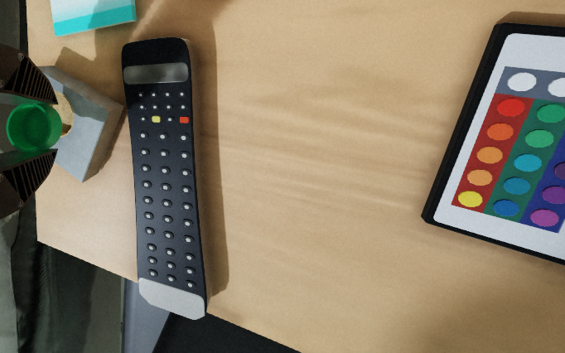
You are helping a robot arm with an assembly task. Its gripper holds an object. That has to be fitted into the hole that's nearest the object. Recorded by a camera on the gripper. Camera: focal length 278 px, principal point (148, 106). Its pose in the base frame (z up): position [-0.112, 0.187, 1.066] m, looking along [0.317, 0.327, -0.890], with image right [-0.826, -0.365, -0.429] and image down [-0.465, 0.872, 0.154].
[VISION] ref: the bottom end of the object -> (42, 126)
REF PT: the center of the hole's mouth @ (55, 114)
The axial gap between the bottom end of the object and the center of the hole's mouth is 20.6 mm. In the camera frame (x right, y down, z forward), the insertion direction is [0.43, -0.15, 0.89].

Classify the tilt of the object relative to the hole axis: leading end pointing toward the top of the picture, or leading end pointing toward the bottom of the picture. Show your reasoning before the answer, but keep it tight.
Leading end at (42, 126)
10 mm back along its center line: (33, 127)
If it were straight, that would be at (29, 130)
The difference has a component of 2.1 px toward the top of the picture
At about 1.6 px/mm, that's 2.1 / 1.6 = 1.3 mm
Its back end leans asin(1.3 / 10) = 7° that way, so its leading end points toward the bottom of the picture
Final answer: Down
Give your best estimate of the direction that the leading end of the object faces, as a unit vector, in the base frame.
[0.14, 0.29, -0.95]
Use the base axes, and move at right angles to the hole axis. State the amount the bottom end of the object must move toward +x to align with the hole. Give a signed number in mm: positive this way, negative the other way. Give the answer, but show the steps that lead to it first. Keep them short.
Move toward the bottom of the picture ≈ -5.9 mm, along [-0.65, 0.76, 0.00]
Move further from the camera ≈ 6.5 mm, along [0.76, 0.65, 0.00]
x: -5.9 × -0.65 + 6.5 × 0.76 = 8.8 mm
Final answer: 8.8
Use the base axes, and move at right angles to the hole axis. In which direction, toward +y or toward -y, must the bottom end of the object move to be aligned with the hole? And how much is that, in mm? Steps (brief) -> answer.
Move toward the bottom of the picture ≈ -5.9 mm, along [-0.65, 0.76, 0.00]
Move further from the camera ≈ 6.5 mm, along [0.76, 0.65, 0.00]
y: -5.9 × 0.76 + 6.5 × 0.65 = -0.3 mm
Final answer: -y, 0.3 mm
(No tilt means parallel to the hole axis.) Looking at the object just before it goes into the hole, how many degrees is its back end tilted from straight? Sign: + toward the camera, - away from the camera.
+17°
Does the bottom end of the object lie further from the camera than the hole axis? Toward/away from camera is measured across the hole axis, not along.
No
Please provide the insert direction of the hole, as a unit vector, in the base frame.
[0.00, 0.00, -1.00]
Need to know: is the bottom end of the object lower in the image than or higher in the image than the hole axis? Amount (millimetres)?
Lower, 5.9 mm
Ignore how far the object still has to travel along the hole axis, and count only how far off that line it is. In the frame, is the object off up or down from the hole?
down
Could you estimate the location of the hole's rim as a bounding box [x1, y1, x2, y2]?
[39, 92, 72, 135]
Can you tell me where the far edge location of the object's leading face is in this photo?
(21, 131)
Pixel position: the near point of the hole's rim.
(71, 109)
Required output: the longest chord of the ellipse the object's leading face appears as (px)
46 px
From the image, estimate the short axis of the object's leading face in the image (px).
42 px
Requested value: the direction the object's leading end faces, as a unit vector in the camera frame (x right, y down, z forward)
[0.19, 0.04, 0.98]
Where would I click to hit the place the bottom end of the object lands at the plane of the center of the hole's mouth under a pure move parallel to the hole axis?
(63, 120)
